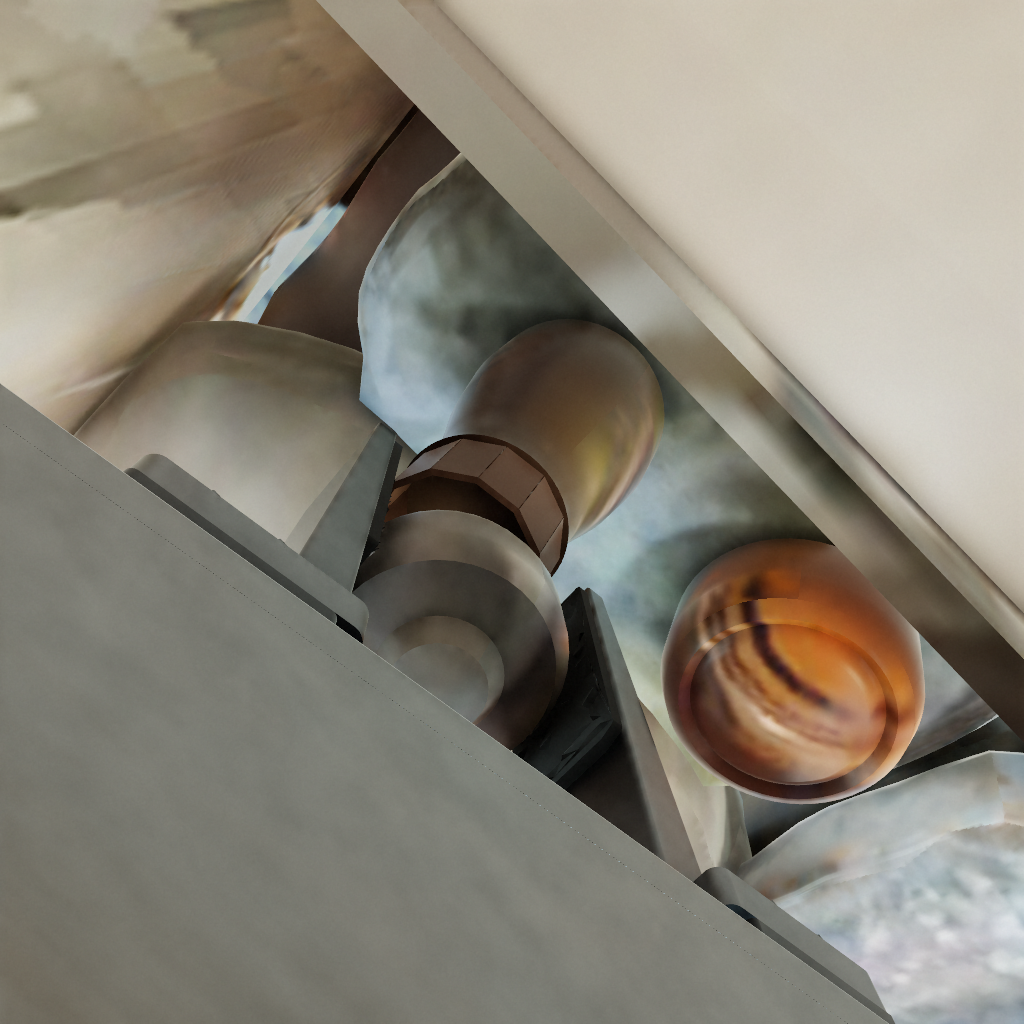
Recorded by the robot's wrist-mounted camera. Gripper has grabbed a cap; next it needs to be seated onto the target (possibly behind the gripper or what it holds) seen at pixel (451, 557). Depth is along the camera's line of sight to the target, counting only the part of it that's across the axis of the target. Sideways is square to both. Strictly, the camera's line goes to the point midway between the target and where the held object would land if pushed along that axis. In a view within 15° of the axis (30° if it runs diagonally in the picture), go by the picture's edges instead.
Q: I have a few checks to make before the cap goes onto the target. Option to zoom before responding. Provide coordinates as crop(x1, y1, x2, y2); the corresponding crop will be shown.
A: crop(230, 400, 660, 830)
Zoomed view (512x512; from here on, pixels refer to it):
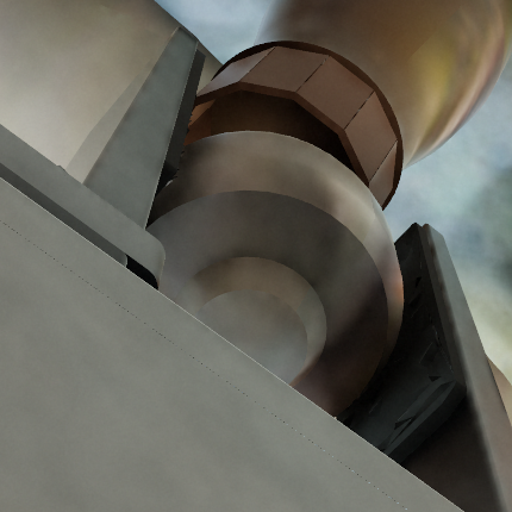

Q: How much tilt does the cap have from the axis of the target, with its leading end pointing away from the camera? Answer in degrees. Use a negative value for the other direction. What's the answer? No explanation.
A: 17

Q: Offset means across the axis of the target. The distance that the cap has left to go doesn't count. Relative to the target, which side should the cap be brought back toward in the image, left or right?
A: Left

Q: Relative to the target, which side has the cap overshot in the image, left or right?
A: Right

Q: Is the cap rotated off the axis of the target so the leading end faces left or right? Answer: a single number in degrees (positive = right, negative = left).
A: -13

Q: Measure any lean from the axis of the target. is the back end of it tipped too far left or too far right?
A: right

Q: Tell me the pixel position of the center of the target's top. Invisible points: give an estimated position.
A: (263, 187)

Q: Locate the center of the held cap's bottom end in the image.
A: (250, 260)

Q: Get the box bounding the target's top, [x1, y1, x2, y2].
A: [162, 83, 368, 283]

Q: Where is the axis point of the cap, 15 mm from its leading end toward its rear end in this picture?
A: (248, 305)

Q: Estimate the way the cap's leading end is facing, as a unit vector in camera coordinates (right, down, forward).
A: [-0.05, -0.31, 0.95]

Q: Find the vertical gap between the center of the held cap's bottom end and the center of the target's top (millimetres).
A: 20.2

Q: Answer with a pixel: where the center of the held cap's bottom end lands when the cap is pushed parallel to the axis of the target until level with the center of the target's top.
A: (296, 200)

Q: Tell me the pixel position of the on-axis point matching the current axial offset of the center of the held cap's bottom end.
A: (214, 245)
